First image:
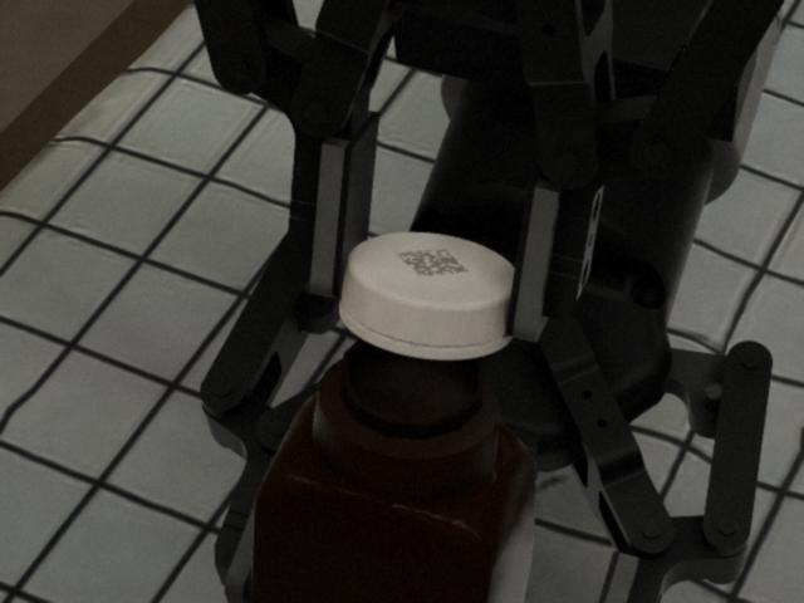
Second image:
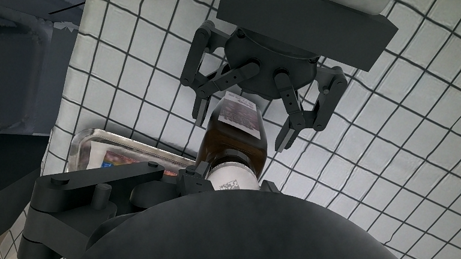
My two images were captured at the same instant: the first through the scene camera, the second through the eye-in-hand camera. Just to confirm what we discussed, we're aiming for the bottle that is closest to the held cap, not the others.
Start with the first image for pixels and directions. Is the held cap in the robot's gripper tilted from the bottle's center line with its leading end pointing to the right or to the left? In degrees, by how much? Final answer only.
Left, 4°
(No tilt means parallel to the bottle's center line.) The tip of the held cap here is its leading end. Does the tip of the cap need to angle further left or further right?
Further right
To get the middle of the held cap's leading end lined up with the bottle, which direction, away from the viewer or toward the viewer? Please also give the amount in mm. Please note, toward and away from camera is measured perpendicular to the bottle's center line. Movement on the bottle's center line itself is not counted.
Away, 1.9 mm
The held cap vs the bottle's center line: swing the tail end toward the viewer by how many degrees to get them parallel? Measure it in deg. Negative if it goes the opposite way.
17
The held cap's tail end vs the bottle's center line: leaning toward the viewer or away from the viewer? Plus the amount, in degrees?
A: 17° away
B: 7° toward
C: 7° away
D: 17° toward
A
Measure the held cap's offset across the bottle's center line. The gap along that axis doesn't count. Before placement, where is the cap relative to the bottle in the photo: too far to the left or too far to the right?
It's too far to the right.
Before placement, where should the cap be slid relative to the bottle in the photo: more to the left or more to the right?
It should be slid more to the left.
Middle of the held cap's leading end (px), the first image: x=426, y=319
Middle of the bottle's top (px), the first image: x=413, y=372
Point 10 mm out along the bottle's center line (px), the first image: x=415, y=340
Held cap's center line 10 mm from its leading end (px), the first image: x=432, y=278
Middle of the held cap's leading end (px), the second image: x=231, y=189
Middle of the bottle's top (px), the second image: x=230, y=173
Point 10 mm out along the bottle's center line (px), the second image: x=229, y=180
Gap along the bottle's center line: 18.3 mm
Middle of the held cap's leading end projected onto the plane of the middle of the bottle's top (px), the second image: x=232, y=176
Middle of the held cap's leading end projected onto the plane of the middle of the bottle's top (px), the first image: x=422, y=379
